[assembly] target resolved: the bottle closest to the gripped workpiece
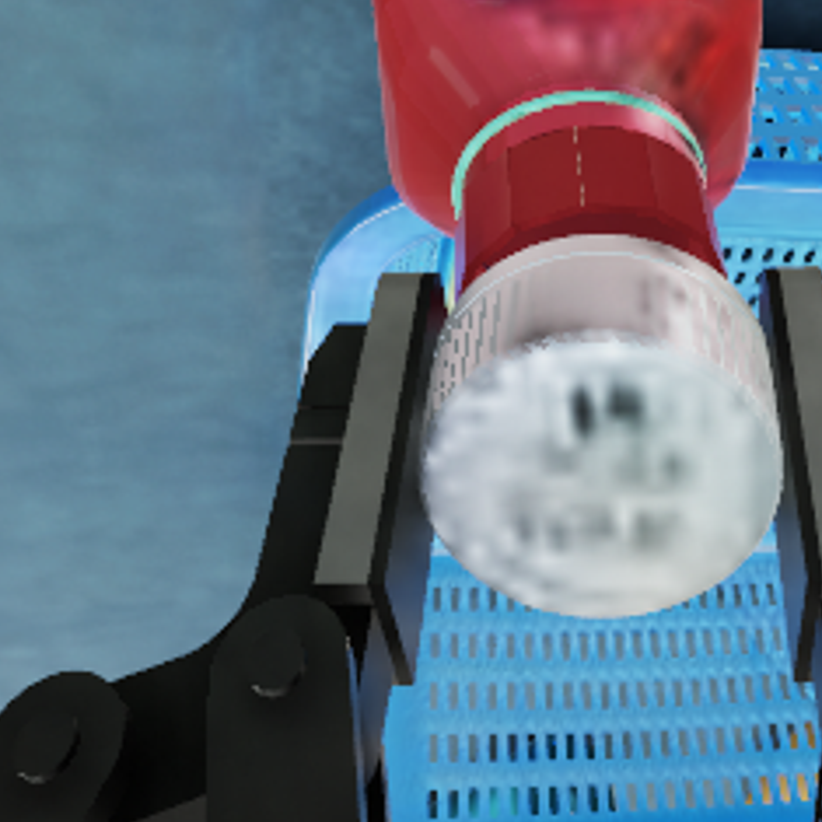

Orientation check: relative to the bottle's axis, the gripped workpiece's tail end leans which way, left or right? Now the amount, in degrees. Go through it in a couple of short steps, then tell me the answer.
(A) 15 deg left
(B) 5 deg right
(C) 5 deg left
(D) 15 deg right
Leading end at x=601, y=377
10 mm back along its center line: x=601, y=440
If it were straight, that would be at x=610, y=454
The difference has a component of 7.8 px left
At about 8.98 px/mm, that's 7.8 / 8.98 = 0.9 mm
Its tail end leans asin(0.9 / 10) = 5° that way, so its leading end points right
=> C

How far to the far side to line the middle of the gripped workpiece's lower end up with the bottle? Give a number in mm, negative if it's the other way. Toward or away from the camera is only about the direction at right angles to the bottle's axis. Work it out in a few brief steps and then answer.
Leading end at x=601, y=377, bottle at x=592, y=300
Gap along the axis ≈ 9.5 mm
Pushed straight on, it lands at x=594, y=312
Its miss has a component of 11.8 px to the far side
Scale that way ≈ 5.27 px/mm
Offset = 11.8 / 5.27 = 2.2 mm
=> -2.2

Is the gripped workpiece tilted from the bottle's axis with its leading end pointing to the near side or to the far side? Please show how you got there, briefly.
If it were straight, the gripped workpiece would be seen about 54° from end-on
It's seen about 41° from end-on
Its tail end leans 54 - 41 = 13° to the near side, so its leading end points to the far side
=> far side
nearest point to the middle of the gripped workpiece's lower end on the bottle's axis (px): x=600, y=365
